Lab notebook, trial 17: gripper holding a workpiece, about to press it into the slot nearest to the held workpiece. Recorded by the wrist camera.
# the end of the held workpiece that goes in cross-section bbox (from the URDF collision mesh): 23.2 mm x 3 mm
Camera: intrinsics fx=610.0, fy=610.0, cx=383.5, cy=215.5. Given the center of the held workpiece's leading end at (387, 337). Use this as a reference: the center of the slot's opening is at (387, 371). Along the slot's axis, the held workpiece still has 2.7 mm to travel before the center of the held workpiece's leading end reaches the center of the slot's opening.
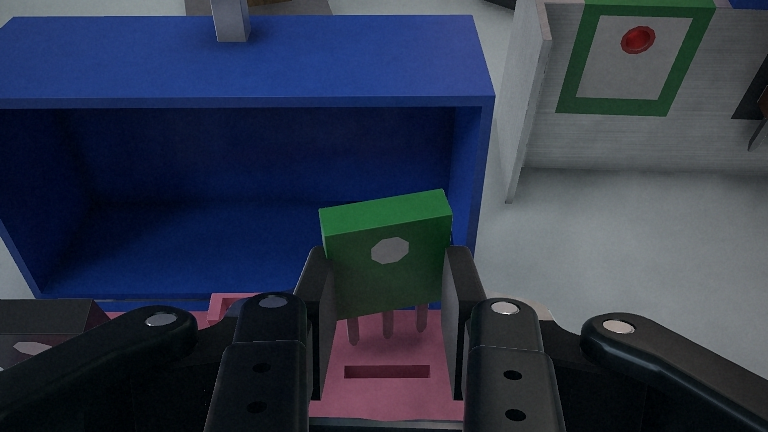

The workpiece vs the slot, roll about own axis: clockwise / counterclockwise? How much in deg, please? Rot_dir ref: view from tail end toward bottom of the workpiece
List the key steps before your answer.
Across its bottom, its midline runs from (351, 344) to (423, 330)
Matched to the slot, that would run from (350, 338) to (424, 337)
So it's rolled about 12° counterclockwise
Answer: 12° counterclockwise
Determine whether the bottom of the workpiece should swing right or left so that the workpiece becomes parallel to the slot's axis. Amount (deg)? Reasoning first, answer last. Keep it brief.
Bottom at (387, 337)
50 mm back along its center line: (385, 222)
If it were straight, that would be at (388, 232)
The difference has a component of 3.1 px left
At about 4.28 px/mm, that's 3.1 / 4.28 = 0.7 mm
Its tail end leans asin(0.7 / 50) = 1° that way, so its bottom points right
Answer: 1° left
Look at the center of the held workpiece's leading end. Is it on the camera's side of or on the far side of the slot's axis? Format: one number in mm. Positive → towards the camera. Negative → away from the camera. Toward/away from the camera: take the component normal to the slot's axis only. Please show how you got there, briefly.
Bottom at (387, 337), slot at (387, 371)
Gap along the axis ≈ 2.7 mm
Pushed straight in, it lands at (387, 342)
Its miss has a component of 29.7 px away from the camera
Scale that way ≈ 3.12 px/mm
Offset = 29.7 / 3.12 = 9.5 mm
Answer: -9.5
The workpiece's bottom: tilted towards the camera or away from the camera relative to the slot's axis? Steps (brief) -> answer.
If it were straight, the workpiece would be seen about 29° from end-on
It's seen about 32° from end-on
Its tail end leans 32 - 29 = 3° away from the camera, so its bottom points towards the camera
Answer: Towards
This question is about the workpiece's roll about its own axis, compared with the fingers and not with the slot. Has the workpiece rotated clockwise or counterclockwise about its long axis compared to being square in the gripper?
Counterclockwise
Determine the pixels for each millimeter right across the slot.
3.5
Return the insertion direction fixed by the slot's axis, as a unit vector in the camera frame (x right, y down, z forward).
[0.00, 0.64, 0.77]
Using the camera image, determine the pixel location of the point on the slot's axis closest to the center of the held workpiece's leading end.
(387, 367)
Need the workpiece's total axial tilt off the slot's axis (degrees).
4
